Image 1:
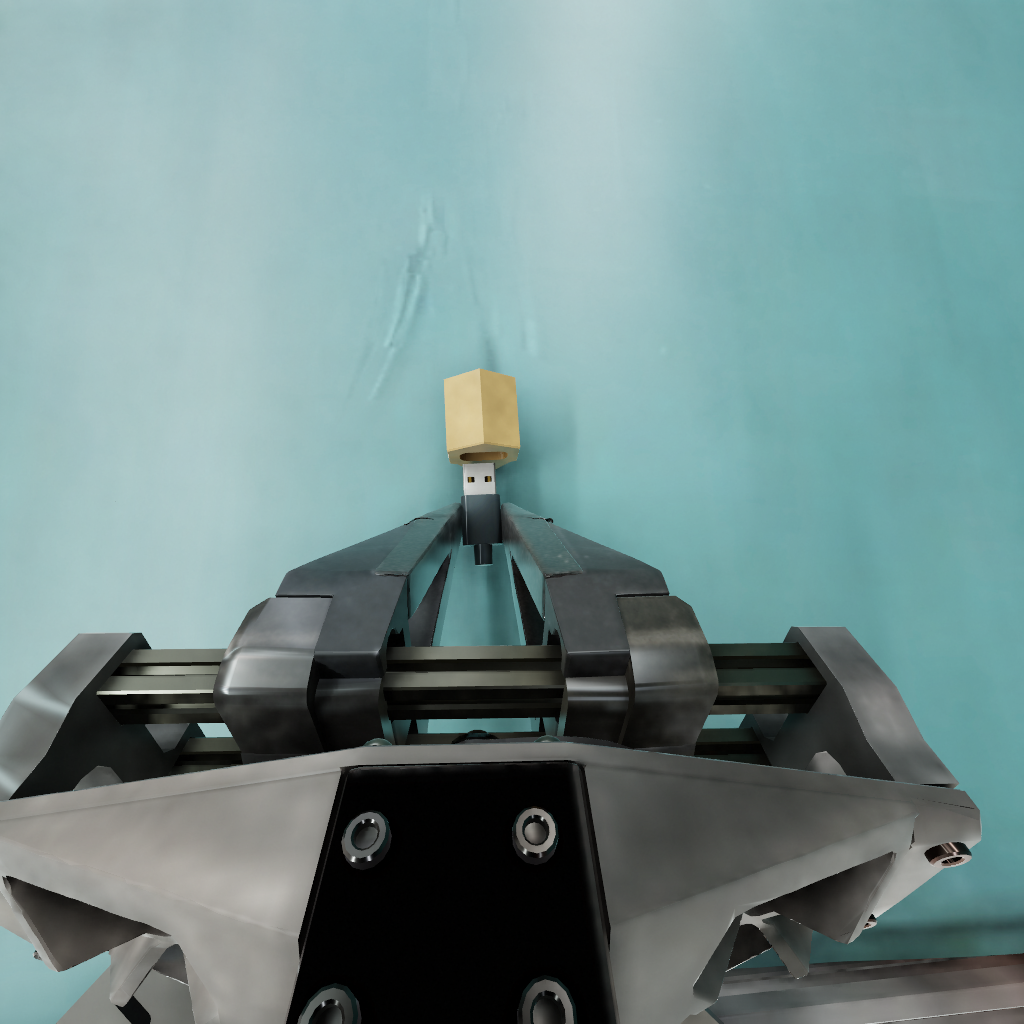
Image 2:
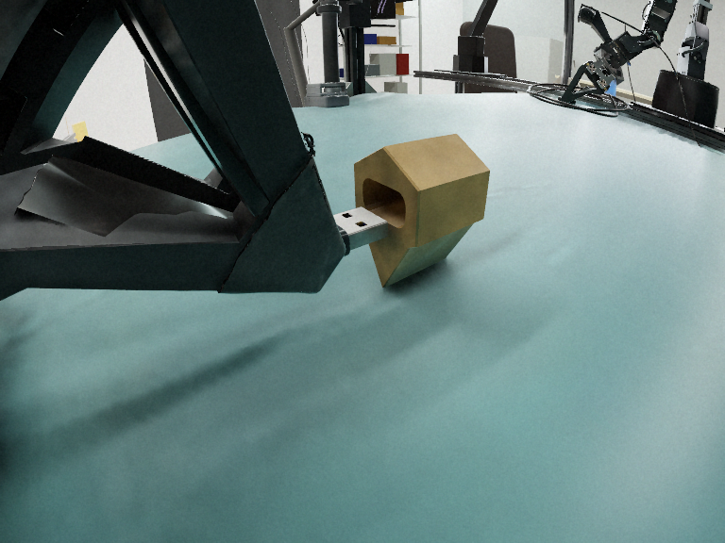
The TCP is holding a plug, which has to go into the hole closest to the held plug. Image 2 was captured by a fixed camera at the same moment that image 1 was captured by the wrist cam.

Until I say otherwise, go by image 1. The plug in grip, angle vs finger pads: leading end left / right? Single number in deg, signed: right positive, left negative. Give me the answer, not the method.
-3
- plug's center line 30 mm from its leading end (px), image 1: (482, 545)
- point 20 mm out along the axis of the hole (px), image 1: (486, 511)
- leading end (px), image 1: (478, 465)
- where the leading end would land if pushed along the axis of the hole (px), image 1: (478, 461)
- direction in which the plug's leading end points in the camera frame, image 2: [0.82, -0.33, 0.47]
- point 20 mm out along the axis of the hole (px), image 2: (312, 225)
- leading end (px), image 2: (373, 221)
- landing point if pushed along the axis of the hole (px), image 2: (378, 219)
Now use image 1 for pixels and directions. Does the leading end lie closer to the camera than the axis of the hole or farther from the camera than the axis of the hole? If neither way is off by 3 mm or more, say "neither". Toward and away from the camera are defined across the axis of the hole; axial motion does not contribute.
farther
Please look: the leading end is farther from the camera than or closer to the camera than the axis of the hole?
farther
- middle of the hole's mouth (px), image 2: (382, 202)
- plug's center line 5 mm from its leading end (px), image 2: (357, 226)
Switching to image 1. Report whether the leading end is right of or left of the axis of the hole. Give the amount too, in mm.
left, 2.0 mm
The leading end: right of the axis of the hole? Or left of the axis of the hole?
left
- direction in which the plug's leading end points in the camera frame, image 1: [-0.06, -0.98, 0.19]
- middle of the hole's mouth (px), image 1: (483, 456)
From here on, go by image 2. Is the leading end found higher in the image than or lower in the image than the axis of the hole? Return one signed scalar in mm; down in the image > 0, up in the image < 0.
3.8
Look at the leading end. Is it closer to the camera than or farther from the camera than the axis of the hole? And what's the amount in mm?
farther, 4.4 mm
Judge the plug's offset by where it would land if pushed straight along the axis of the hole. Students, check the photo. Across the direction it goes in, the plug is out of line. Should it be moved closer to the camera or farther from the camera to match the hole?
Closer
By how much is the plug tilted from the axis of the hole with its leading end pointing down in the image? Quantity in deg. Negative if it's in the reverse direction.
1
